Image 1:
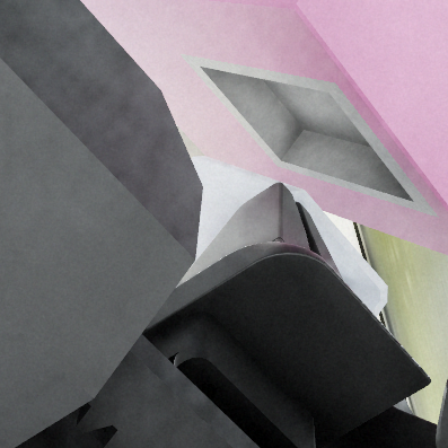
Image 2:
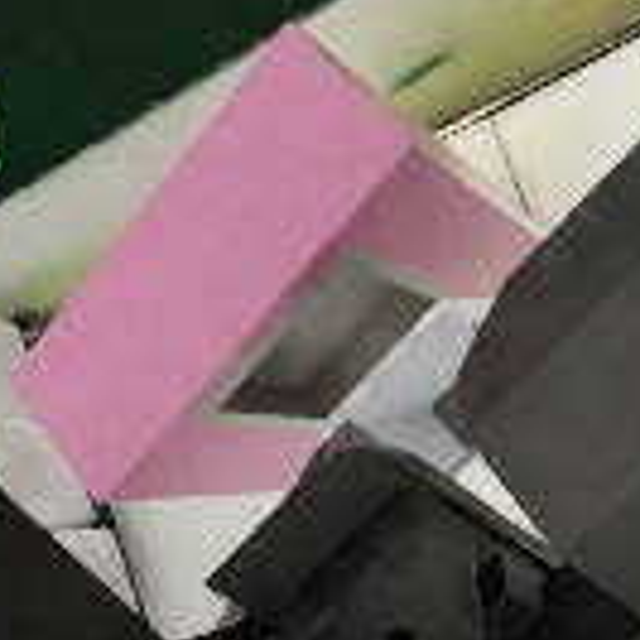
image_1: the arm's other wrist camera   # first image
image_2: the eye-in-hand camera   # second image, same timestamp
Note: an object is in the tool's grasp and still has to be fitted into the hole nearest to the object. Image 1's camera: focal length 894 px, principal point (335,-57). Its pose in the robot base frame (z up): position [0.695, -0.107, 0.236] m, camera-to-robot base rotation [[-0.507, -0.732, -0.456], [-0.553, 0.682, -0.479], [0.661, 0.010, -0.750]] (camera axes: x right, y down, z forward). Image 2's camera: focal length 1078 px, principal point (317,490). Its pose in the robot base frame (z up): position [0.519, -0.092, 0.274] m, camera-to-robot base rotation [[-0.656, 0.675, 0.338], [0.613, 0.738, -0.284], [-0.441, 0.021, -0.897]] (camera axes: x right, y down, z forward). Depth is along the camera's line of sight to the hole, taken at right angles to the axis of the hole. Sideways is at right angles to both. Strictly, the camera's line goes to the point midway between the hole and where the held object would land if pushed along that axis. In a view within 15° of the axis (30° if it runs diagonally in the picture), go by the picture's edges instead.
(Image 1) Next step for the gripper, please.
Swing the object's rear end 4.0° right, pivoting on its leading end. Twist it 7.5° clockwise, as seen from its rear end. Move the object 9.3 mm left and 10.6 mm toward the camera. Then guide it straight in.
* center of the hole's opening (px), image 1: (301,131)
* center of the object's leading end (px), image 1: (290,216)
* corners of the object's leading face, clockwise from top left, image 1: (201,151), (300,185), (391,290), (282,240)
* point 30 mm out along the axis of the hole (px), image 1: (223,238)
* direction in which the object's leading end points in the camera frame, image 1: [0.61, -0.65, 0.45]
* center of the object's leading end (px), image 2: (433,355)
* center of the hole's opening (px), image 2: (335,352)
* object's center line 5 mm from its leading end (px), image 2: (449,374)
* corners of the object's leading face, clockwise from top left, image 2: (446,292), (533,293), (423,403), (320,425)
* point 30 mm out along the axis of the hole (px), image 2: (429,459)
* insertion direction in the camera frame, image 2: [-0.61, -0.74, 0.28]
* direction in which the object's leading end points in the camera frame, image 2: [-0.61, -0.76, 0.21]
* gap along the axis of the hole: 14.8 mm
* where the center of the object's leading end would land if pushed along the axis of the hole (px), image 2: (386,303)
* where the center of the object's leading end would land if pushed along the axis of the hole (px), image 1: (325,165)
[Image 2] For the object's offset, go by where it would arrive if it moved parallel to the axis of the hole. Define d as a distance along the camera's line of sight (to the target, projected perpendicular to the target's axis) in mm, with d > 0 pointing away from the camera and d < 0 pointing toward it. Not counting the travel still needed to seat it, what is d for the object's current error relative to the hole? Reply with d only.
-0.7
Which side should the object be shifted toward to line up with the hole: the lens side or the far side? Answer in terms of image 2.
the far side
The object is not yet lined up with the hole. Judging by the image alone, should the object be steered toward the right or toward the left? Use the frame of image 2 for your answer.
Toward the left
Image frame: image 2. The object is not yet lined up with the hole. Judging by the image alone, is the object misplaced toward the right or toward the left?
Toward the right
